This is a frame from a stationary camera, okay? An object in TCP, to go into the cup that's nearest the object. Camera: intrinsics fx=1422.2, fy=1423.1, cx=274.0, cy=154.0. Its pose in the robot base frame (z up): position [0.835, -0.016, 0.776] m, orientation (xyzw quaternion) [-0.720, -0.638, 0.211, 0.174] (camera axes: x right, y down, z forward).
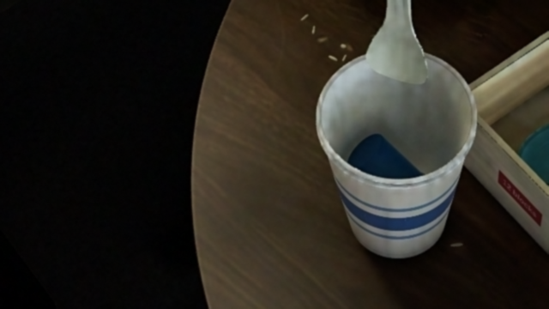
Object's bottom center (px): (400, 79)
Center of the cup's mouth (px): (396, 114)
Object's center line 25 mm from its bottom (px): (399, 52)
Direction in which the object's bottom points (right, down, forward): [0.09, 0.52, 0.85]
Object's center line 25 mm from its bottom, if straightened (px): (400, 52)
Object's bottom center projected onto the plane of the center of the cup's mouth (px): (400, 108)

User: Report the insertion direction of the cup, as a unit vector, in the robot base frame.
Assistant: [0.00, 0.00, -1.00]

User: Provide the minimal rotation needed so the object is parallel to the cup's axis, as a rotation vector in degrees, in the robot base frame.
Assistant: [0, 0, 0]

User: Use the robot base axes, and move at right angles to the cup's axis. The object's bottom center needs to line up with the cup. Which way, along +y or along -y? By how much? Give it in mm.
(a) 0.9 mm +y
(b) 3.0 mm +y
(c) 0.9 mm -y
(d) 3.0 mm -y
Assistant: d

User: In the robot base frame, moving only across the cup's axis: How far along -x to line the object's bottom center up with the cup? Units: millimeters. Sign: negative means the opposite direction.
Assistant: -3.0

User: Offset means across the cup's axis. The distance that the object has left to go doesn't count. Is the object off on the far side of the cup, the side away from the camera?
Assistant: Yes
